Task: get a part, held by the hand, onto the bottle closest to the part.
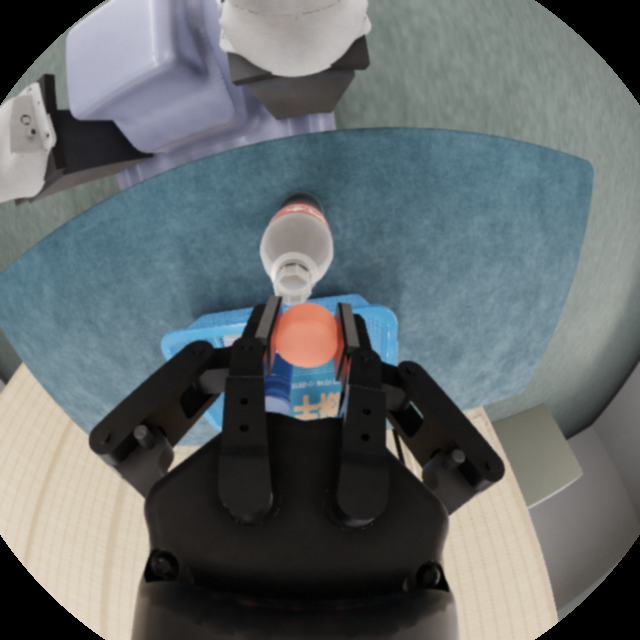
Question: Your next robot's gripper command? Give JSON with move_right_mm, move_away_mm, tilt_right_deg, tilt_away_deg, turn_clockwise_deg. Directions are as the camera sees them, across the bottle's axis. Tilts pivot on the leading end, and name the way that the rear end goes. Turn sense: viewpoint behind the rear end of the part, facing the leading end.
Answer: {"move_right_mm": -9.3, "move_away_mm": -1.8, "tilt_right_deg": 4, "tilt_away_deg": 0, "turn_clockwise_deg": 0}
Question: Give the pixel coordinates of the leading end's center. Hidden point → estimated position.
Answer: [307, 325]
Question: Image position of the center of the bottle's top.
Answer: [292, 289]
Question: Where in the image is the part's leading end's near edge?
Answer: [309, 301]
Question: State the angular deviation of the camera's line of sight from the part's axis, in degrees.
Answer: 36°
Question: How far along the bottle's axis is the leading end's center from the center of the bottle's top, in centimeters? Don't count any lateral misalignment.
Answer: 3.42 cm
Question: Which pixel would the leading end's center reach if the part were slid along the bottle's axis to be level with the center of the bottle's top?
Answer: [307, 292]
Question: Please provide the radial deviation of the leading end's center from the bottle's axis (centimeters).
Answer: 0.95 cm
